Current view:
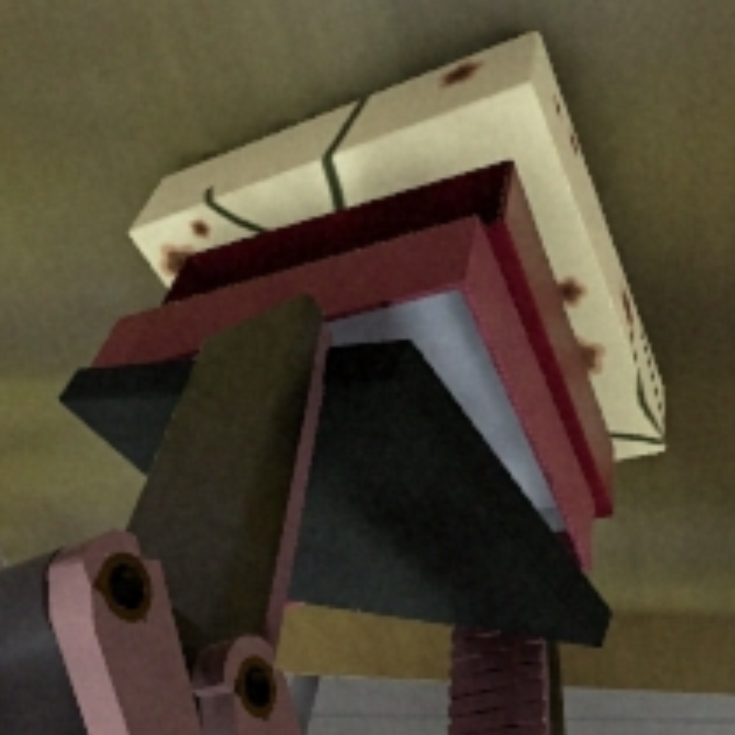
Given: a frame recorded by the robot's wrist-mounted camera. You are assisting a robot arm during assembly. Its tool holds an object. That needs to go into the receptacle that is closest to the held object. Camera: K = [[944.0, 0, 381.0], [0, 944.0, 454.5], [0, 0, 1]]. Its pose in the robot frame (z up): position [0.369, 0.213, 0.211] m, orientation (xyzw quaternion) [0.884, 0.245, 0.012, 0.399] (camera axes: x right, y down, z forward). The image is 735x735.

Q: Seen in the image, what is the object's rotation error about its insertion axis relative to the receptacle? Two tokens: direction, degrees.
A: anticlockwise 5
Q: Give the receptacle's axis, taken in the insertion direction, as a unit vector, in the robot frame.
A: [0.00, 0.00, -1.00]
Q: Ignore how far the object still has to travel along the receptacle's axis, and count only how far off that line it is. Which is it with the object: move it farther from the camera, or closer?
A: Move it farther from the camera, 17.3 mm.
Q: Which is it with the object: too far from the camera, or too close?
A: Too close to the camera, 17.3 mm.
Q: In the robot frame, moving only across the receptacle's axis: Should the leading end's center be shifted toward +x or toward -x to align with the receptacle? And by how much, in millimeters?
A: 4.5 mm +x
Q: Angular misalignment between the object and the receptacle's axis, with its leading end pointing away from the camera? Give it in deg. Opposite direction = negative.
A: -16
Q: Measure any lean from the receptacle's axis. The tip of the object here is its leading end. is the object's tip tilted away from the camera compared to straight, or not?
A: no
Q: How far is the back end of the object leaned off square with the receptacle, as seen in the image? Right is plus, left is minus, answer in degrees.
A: -10°
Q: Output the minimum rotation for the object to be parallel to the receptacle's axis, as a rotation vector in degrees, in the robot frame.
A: [-18, 5, 0]
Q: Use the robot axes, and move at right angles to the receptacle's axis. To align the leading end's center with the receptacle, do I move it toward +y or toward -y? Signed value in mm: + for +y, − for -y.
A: -16.7
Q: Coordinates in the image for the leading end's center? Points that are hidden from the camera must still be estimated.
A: [343, 488]
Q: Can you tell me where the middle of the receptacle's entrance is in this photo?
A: [346, 479]
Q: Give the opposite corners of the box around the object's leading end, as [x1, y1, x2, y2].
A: [77, 335, 614, 611]
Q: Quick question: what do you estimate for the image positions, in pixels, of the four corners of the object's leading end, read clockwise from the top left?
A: [77, 366], [412, 335], [614, 611], [305, 574]
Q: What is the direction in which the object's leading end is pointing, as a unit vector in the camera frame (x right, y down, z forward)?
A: [0.38, -0.81, 0.45]
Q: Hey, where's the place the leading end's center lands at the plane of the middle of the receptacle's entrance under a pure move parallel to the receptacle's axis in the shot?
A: [361, 424]
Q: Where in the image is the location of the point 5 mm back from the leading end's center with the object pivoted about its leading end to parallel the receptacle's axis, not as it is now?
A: [338, 508]
